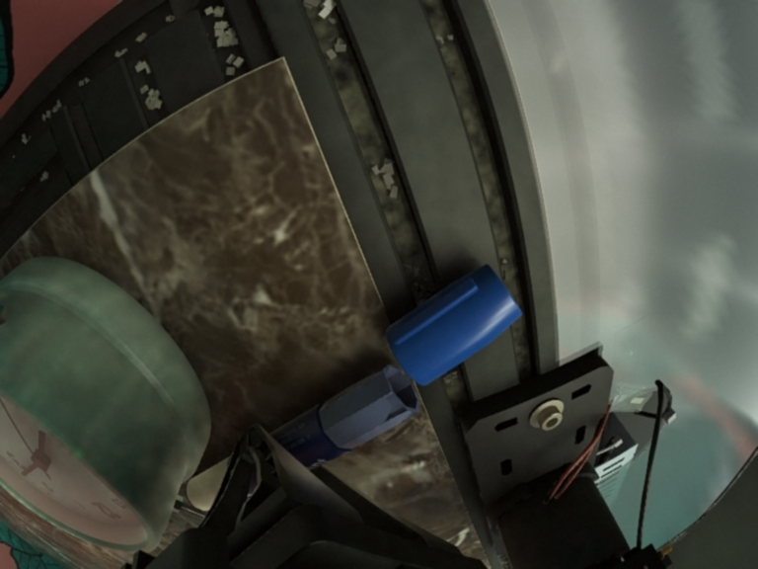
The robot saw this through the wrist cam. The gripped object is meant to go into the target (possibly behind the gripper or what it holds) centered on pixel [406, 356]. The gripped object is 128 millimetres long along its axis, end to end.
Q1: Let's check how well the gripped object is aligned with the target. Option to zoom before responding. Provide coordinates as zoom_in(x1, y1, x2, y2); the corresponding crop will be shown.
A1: zoom_in(270, 260, 500, 490)
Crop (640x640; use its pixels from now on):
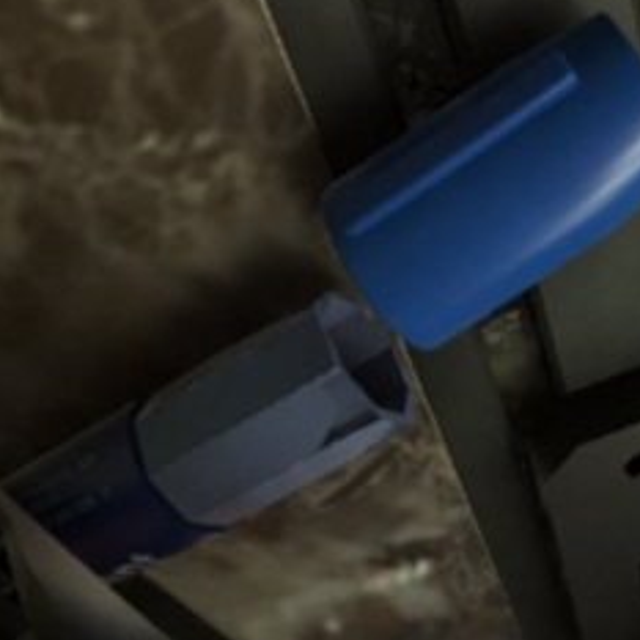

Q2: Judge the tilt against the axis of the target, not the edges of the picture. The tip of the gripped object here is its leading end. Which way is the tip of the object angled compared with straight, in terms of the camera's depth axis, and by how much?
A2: Toward the camera, 2°

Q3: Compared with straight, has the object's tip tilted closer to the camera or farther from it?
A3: Closer to the camera.

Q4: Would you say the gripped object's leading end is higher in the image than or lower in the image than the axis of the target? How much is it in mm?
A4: 7.3 mm lower

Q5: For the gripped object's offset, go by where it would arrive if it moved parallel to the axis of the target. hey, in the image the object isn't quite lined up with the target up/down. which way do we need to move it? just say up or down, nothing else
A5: up

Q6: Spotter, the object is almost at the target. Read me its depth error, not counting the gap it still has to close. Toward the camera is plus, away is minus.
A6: -2.1 mm

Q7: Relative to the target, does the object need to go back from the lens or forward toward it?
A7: Forward toward the lens, 2.1 mm.

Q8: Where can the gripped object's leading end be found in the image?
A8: x=367, y=354

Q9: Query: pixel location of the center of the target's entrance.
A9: x=379, y=268

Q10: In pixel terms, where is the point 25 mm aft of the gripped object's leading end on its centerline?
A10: x=202, y=451

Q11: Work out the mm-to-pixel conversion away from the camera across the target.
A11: 2.7

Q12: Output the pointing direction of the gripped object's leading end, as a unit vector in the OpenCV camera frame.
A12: [0.77, -0.58, -0.26]

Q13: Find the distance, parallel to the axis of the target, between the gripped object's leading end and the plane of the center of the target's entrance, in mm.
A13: 7.2 mm

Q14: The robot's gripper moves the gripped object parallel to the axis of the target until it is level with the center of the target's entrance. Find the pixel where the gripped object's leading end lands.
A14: x=420, y=321
